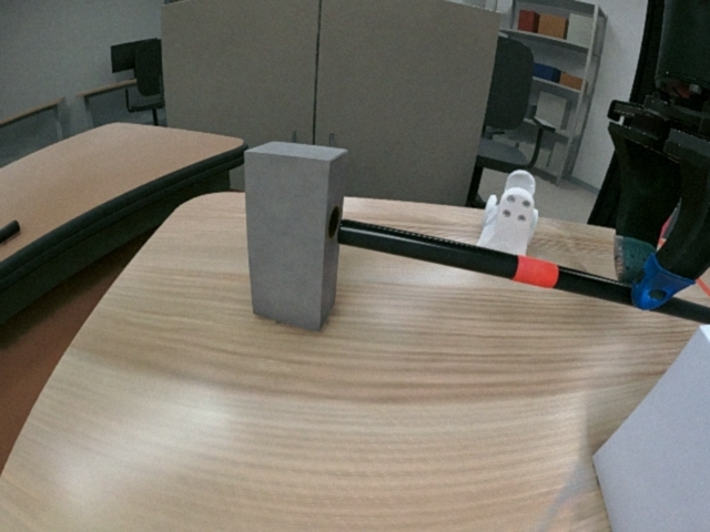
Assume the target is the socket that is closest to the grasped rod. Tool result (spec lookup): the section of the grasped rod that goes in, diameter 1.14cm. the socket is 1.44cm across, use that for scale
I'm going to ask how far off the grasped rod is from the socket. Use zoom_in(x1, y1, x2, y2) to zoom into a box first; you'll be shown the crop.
zoom_in(300, 180, 420, 300)
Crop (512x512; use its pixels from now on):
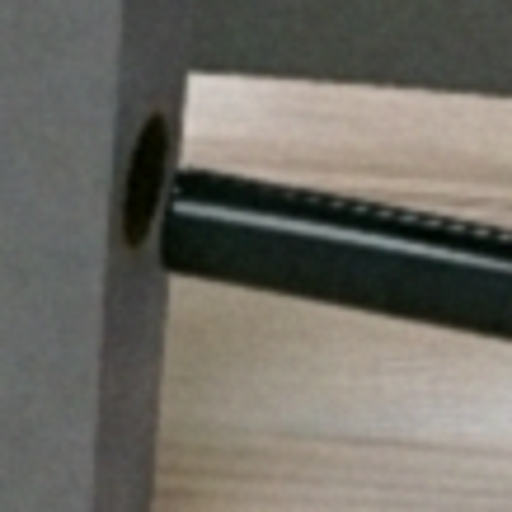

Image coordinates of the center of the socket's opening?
(146, 181)

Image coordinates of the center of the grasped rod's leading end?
(167, 217)

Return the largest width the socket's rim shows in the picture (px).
141 px

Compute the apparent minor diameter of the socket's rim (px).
36 px

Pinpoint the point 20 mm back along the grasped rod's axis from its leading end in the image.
(358, 255)

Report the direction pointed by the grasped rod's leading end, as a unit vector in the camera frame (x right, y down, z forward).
[-0.98, -0.20, 0.08]

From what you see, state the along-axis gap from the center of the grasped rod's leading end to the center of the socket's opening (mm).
2.4 mm

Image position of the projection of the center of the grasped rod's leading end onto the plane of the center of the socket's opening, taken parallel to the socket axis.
(144, 213)

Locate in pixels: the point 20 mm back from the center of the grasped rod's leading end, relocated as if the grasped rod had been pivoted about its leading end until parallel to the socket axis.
(357, 255)

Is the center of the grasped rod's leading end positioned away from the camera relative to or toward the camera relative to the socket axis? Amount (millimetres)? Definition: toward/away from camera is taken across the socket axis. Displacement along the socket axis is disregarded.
Away, 2.0 mm

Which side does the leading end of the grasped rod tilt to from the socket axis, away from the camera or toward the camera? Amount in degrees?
Toward, 5 deg
